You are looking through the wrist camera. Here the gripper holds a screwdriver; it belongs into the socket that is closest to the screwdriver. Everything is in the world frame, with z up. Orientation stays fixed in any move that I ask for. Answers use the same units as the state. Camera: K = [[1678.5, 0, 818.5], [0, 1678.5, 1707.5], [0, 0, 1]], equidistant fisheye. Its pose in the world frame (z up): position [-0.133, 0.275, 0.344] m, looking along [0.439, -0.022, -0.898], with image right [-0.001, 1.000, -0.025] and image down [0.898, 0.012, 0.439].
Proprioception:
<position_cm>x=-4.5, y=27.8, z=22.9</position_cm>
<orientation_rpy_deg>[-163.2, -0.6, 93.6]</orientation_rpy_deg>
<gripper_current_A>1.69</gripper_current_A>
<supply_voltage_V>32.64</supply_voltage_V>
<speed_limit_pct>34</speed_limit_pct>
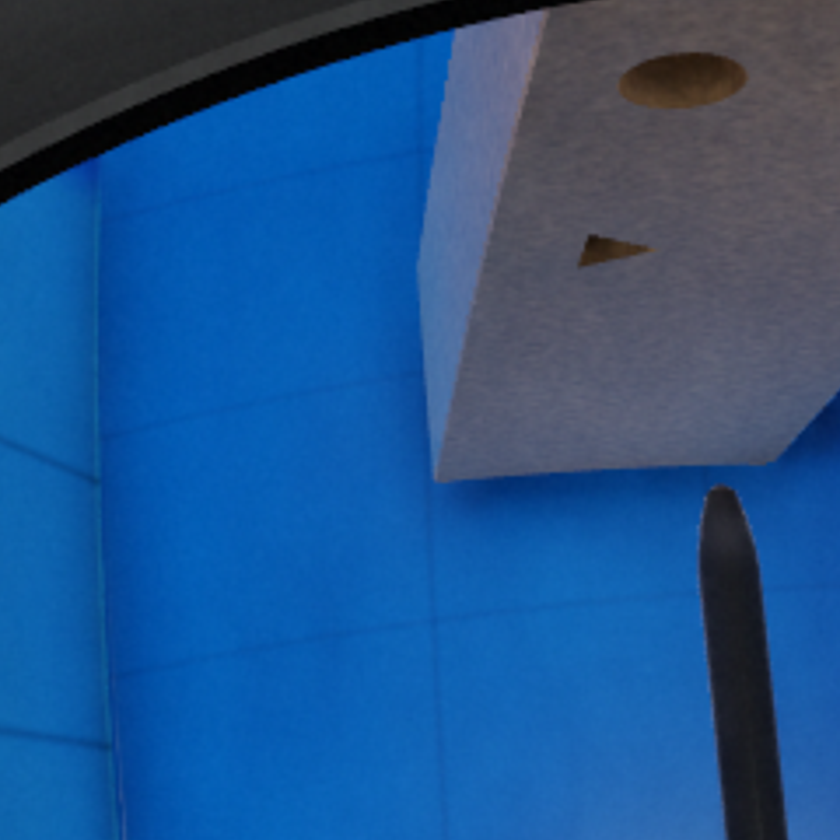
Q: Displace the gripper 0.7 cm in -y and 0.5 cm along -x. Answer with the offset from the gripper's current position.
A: x=-0.5, y=-0.7, z=0.0
